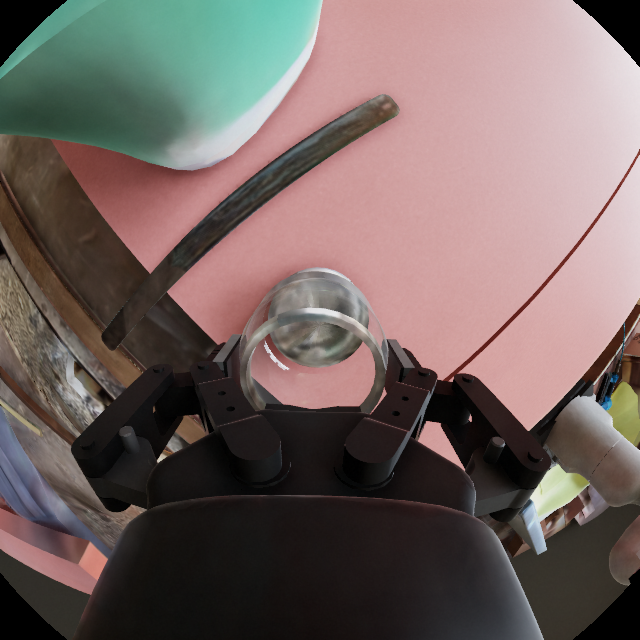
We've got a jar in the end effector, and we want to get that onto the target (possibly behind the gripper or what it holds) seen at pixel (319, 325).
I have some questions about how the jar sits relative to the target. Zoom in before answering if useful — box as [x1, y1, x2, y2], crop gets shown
[250, 260, 400, 410]
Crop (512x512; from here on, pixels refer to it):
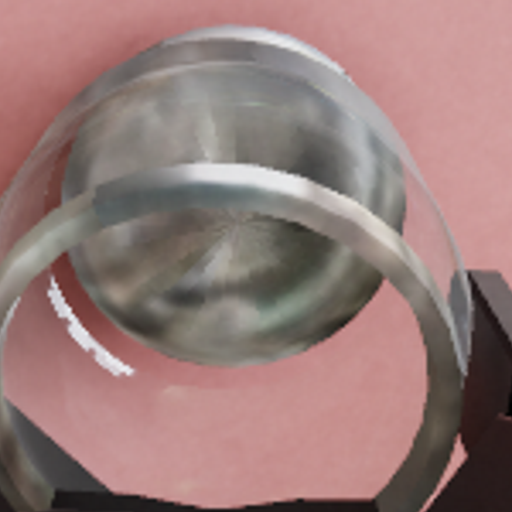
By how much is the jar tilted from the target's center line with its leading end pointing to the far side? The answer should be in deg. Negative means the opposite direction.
-1.1
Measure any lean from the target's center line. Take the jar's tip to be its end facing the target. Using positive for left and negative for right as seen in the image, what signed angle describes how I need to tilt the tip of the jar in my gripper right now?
4.4°
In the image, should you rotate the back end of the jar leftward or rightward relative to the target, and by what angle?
Rightward, 4.4°
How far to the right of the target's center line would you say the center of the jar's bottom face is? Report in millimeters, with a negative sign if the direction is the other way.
-2.9
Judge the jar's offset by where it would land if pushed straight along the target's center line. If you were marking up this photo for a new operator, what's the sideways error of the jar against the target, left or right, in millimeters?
Left, 2.9 mm
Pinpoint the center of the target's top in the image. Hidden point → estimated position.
[235, 222]
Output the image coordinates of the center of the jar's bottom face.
[222, 234]
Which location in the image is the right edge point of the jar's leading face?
[410, 209]
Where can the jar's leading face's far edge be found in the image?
[249, 395]
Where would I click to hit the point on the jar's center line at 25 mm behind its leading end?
[219, 293]
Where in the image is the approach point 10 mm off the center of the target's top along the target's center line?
[239, 240]
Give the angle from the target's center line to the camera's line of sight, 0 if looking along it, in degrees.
20.3
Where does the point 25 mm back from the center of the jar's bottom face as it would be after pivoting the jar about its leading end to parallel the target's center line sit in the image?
[230, 288]
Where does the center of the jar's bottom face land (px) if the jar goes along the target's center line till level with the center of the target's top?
[220, 222]
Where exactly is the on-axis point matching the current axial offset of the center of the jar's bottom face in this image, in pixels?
[238, 233]
